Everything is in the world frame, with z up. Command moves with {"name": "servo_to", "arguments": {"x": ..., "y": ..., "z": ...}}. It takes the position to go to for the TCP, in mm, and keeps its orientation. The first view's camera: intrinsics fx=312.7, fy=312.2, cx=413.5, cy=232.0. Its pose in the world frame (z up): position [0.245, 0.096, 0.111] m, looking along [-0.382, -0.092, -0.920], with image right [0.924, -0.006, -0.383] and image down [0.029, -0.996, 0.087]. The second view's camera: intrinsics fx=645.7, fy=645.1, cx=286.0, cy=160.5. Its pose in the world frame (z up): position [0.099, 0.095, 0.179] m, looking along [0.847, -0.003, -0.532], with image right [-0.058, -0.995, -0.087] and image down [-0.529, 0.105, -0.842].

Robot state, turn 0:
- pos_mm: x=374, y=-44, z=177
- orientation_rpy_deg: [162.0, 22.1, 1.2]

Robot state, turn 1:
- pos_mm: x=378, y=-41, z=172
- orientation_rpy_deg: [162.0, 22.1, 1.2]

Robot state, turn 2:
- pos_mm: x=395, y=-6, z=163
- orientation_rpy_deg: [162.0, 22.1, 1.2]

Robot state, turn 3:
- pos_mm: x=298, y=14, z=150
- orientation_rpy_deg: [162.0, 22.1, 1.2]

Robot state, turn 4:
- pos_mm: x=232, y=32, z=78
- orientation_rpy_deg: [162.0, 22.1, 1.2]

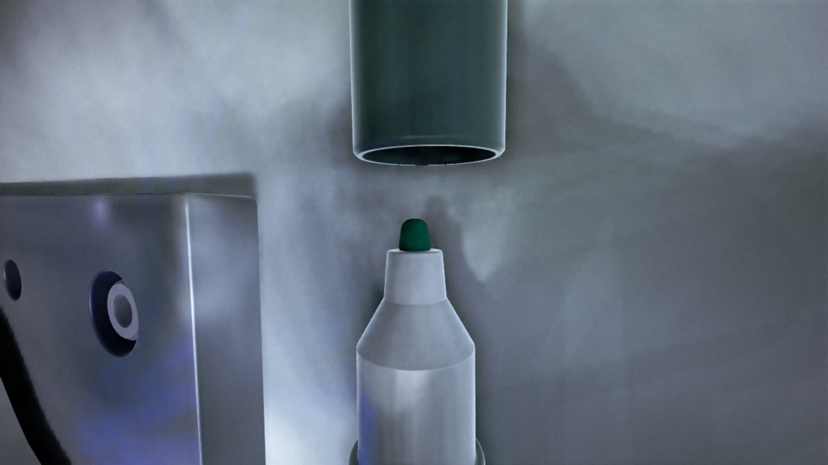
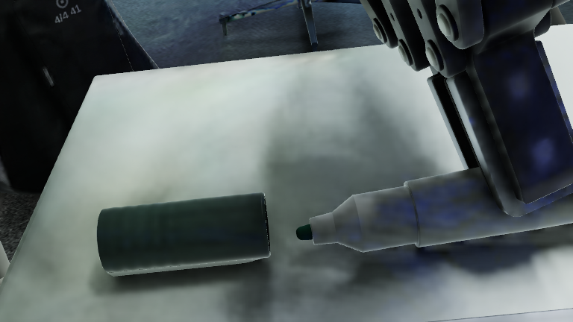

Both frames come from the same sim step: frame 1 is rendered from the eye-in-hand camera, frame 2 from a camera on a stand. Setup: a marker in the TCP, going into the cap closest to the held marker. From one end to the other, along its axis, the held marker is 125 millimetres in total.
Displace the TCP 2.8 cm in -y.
{"name": "servo_to", "arguments": {"x": 232, "y": 4, "z": 78}}
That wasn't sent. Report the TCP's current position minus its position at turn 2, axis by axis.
x=-163, y=38, z=-85
